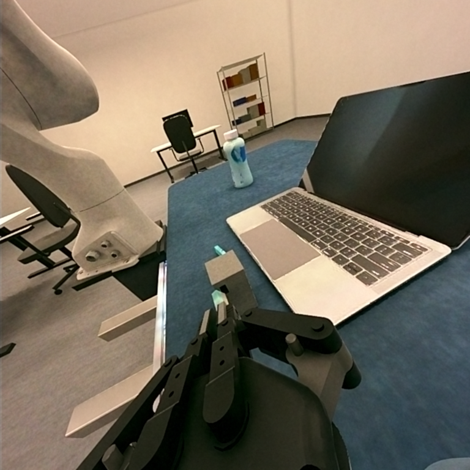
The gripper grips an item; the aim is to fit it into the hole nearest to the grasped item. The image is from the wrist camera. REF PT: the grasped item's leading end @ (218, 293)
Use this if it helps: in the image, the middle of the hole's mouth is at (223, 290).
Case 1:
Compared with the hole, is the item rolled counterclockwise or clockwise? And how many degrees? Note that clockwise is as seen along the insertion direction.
Can't tell exactly from this view: probably between 10.0 deg counterclockwise and 39.0 deg counterclockwise. I'd look again from closer, or from another side.
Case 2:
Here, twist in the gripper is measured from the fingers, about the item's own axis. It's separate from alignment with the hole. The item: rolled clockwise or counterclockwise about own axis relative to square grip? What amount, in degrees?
Hard to tell from this view: probably between 2.0 deg clockwise and 27.0 deg counterclockwise. A closer look or another angle would help.
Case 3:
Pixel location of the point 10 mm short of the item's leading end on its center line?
(220, 300)
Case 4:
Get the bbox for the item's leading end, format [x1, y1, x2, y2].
[211, 289, 224, 297]
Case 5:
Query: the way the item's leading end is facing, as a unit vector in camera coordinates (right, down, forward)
[-0.33, -0.48, 0.81]
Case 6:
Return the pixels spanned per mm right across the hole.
0.9
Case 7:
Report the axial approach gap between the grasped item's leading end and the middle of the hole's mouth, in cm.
0.1
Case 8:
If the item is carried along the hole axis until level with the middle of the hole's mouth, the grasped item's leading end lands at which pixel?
(218, 293)
